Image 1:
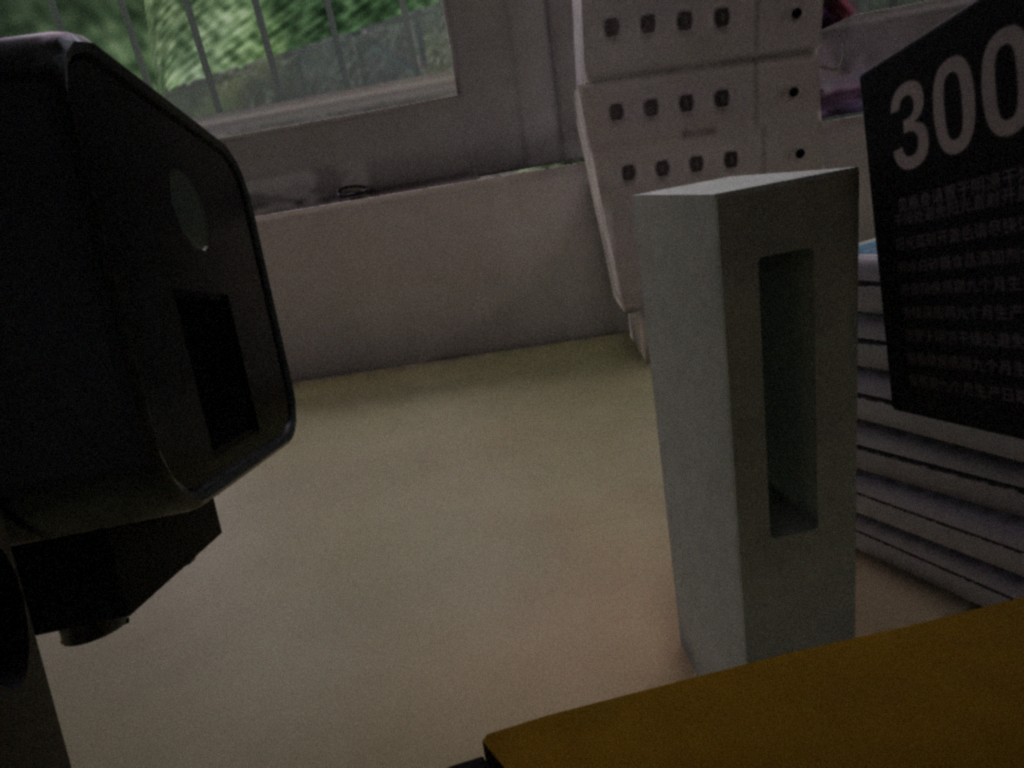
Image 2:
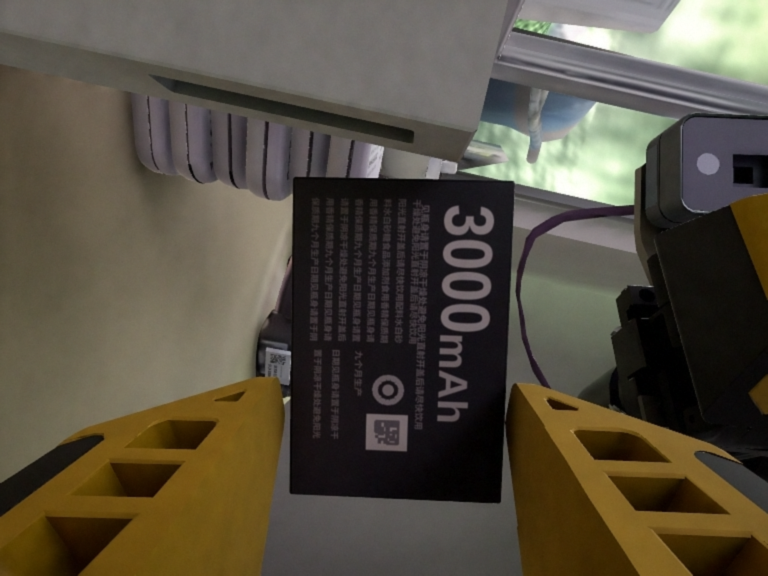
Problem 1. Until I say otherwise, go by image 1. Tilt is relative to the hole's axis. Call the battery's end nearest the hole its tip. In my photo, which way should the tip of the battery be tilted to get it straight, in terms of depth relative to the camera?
Toward the camera
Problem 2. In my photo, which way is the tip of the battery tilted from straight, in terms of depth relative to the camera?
Away from the camera
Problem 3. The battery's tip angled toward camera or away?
away
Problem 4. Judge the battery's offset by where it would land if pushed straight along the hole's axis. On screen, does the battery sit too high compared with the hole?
Yes
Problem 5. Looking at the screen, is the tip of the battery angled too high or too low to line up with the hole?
Too low
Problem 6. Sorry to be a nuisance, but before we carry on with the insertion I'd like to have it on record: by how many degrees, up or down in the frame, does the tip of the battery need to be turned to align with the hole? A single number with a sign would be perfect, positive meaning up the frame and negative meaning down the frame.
+10°
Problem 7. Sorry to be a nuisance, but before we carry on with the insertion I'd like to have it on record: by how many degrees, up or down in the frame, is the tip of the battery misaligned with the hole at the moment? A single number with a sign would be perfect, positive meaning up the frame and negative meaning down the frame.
-10°
